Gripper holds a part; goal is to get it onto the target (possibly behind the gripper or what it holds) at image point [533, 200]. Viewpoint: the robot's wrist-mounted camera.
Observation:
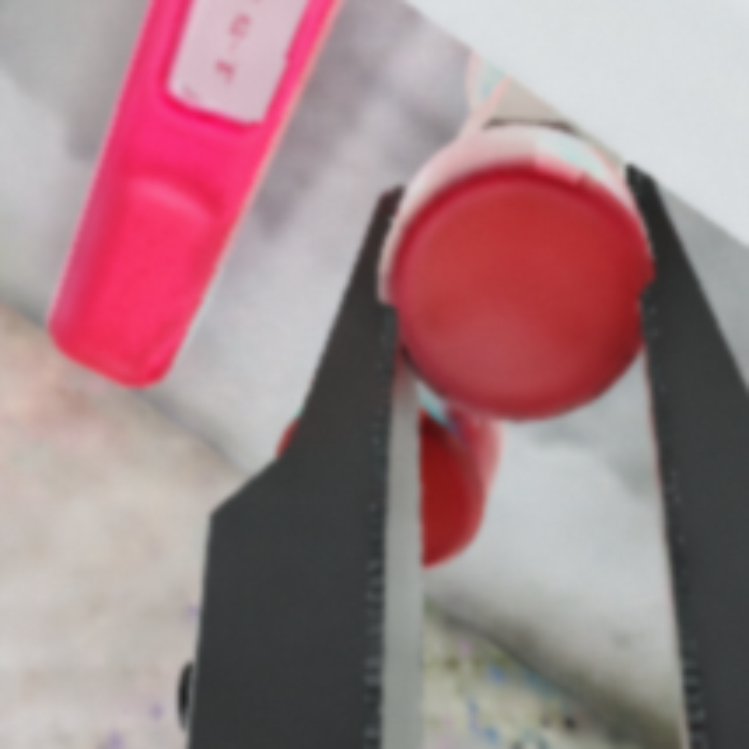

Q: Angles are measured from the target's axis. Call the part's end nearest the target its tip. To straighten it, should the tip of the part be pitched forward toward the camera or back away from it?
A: The tip should be pitched forward toward the camera.
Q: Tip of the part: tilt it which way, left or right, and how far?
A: 4.3° to the right
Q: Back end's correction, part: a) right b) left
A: b
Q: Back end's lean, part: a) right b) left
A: a
